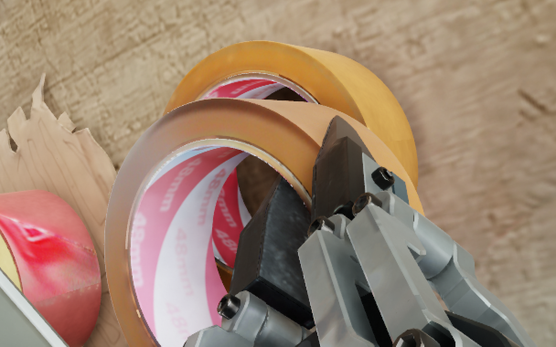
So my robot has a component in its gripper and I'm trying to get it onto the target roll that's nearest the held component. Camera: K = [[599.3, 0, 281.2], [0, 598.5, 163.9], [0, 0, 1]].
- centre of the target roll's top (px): [251, 177]
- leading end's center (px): [292, 244]
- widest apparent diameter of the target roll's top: 270 px
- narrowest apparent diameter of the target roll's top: 222 px
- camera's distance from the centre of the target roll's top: 23.1 cm
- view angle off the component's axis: 34°
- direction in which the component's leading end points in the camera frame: [0.54, -0.06, 0.84]
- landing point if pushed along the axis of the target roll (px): [297, 242]
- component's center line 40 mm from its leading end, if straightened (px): [225, 269]

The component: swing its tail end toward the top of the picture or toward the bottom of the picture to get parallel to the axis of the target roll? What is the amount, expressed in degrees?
down, 1°

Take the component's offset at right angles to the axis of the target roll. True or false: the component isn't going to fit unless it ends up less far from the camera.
False

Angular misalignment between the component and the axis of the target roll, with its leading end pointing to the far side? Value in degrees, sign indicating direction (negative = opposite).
-1
